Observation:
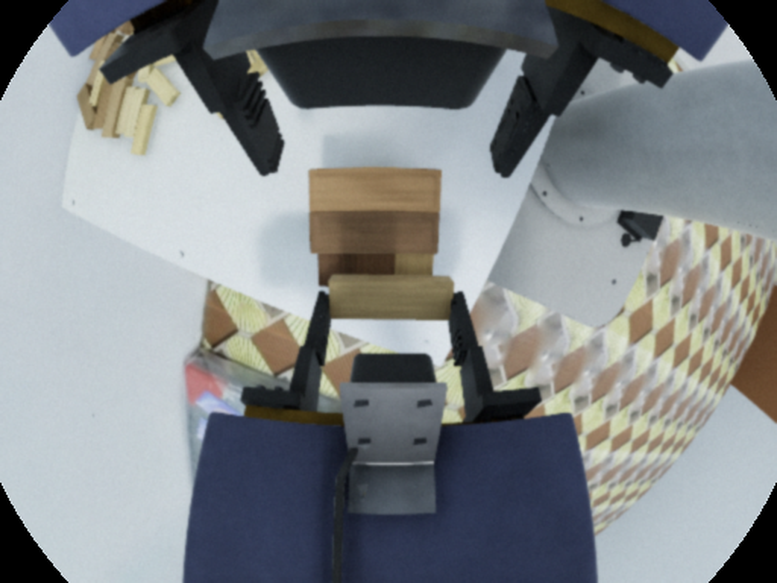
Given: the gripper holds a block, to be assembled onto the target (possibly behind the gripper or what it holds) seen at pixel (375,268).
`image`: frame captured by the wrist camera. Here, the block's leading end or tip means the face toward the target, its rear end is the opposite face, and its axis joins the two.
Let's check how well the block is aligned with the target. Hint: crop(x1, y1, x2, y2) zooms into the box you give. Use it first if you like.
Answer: crop(310, 220, 490, 400)
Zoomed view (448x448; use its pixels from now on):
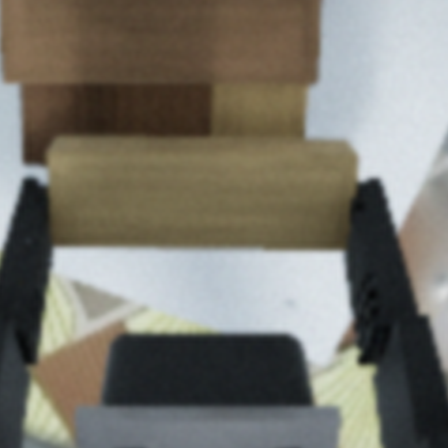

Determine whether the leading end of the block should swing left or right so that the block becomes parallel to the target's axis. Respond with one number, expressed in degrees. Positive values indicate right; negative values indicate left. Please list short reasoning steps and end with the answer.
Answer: Leading end at [202, 182]
10 mm back along its center line: [202, 198]
If it were straight, that would be at [203, 198]
The difference has a component of 0.5 px left
At about 4.62 px/mm, that's 0.5 / 4.62 = 0.1 mm
Its rear end leans asin(0.1 / 10) = 1° that way, so its leading end points right
Answer: -1

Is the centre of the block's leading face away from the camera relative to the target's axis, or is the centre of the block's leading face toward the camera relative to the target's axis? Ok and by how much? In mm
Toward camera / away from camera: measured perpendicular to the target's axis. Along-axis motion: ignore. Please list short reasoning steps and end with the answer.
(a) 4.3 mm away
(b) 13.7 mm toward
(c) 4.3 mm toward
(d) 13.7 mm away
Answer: Leading end at [202, 182], target at [162, 120]
Gap along the axis ≈ 2.7 mm
Pushed straight on, it lands at [202, 178]
Its miss has a component of 57.6 px away from the camera
Scale that way ≈ 4.21 px/mm
Offset = 57.6 / 4.21 = 13.7 mm
Answer: d
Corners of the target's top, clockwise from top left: [113, 69], [213, 71], [210, 169], [113, 168]
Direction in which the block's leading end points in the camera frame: [0.00, -0.33, 0.95]
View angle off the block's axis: 19 deg
